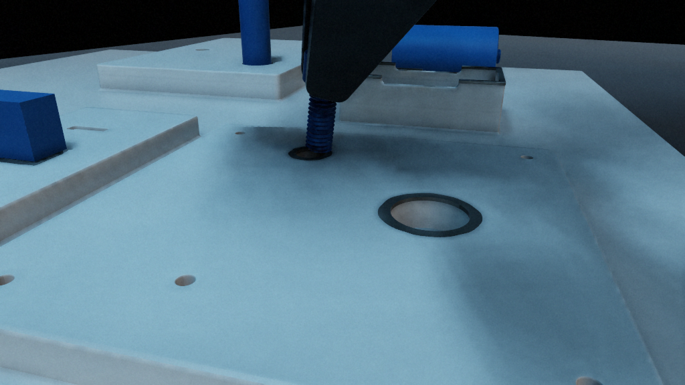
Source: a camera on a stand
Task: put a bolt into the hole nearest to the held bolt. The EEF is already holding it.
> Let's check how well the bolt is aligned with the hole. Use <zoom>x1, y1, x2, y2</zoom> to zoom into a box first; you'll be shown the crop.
<zoom>260, 70, 360, 170</zoom>
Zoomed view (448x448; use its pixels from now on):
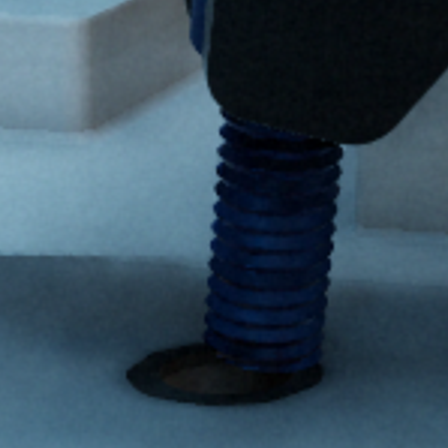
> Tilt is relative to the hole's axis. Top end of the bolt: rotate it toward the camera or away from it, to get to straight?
Away
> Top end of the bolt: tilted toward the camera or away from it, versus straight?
Toward
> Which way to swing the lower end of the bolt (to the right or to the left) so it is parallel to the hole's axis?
right
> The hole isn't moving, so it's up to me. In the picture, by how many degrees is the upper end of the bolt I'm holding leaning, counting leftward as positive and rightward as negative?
-5°
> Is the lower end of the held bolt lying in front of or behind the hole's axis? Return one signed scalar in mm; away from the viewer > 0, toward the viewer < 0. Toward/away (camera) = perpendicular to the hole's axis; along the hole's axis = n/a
2.3
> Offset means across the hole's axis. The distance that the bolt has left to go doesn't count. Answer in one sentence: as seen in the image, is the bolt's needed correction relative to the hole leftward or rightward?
Its needed correction is leftward.
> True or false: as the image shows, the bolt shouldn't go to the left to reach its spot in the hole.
False
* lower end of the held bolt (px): (262, 348)
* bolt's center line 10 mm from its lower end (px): (275, 205)
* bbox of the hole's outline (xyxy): [158, 351, 294, 394]
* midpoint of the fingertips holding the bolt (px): (292, 95)
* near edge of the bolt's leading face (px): (262, 373)
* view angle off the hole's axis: 71°
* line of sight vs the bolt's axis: 66°
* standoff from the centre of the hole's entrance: 0.8 mm
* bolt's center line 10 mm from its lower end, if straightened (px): (260, 200)
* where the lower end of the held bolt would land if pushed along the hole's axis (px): (262, 360)
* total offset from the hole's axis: 3.3 mm
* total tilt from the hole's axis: 8°
